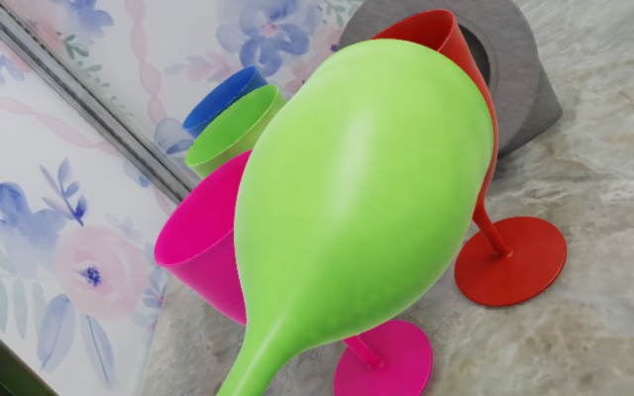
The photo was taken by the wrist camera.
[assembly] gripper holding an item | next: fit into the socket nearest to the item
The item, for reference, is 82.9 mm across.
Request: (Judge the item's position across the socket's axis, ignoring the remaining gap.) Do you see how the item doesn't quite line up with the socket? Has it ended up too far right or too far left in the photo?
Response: It's ended up too far left.

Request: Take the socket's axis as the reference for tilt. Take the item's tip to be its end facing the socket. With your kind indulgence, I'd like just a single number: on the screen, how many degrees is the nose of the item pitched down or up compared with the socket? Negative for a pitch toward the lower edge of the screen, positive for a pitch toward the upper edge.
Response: +14°

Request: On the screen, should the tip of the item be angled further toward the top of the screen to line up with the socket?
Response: No

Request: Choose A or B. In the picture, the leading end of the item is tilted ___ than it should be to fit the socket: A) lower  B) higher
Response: B

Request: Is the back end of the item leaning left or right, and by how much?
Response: Left, 6°

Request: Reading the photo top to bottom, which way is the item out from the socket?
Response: Toward the bottom
